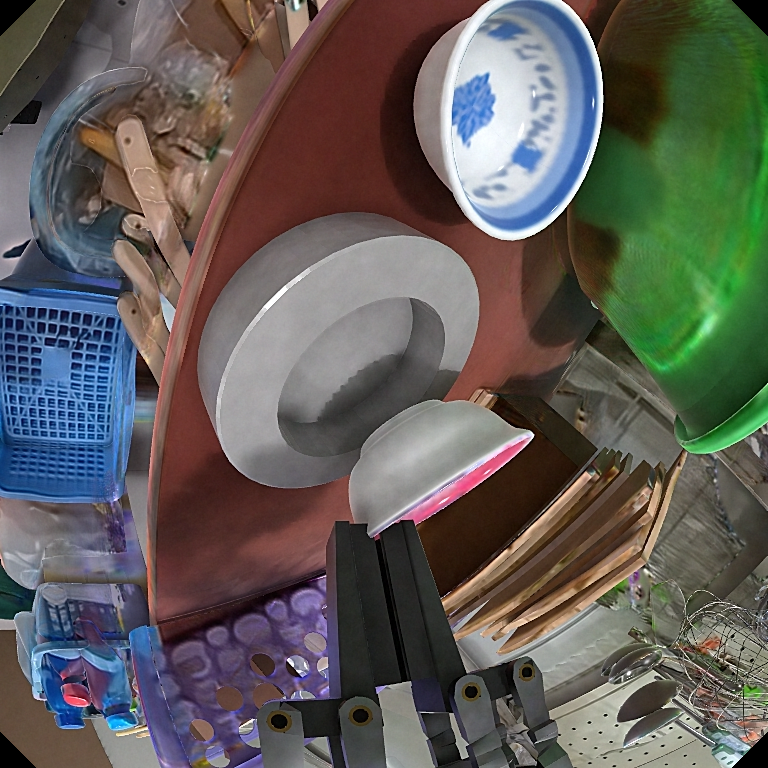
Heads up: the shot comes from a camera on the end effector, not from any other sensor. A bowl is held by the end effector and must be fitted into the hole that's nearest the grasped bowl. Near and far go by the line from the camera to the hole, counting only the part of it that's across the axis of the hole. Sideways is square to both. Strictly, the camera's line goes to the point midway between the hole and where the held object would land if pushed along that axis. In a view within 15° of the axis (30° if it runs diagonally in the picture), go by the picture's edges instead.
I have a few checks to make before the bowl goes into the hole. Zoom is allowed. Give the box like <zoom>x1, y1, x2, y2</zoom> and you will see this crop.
<zoom>210, 260, 540, 590</zoom>
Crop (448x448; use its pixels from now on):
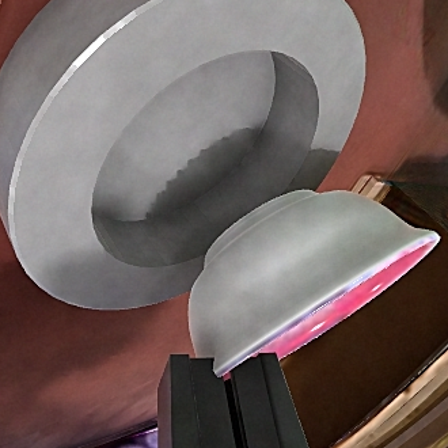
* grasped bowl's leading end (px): x=261, y=230
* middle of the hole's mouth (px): x=217, y=171
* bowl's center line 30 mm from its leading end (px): x=313, y=309
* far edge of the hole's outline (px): x=258, y=218
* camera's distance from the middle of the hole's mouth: 13.2 cm
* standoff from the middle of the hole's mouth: 7 mm
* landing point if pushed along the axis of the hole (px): x=248, y=215
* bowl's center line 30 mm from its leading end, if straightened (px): x=322, y=298

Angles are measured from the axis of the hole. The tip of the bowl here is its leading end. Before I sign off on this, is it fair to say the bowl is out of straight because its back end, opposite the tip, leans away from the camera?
Yes

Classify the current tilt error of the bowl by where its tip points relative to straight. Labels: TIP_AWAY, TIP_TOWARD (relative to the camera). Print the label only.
TIP_TOWARD

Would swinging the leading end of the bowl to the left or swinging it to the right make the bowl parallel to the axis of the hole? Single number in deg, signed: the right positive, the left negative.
-8

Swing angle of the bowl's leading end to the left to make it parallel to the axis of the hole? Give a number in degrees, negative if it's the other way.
8

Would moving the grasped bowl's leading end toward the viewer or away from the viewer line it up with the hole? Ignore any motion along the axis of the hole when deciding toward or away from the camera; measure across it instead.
toward

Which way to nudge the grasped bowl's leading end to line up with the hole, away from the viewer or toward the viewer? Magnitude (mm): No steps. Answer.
toward, 30 mm
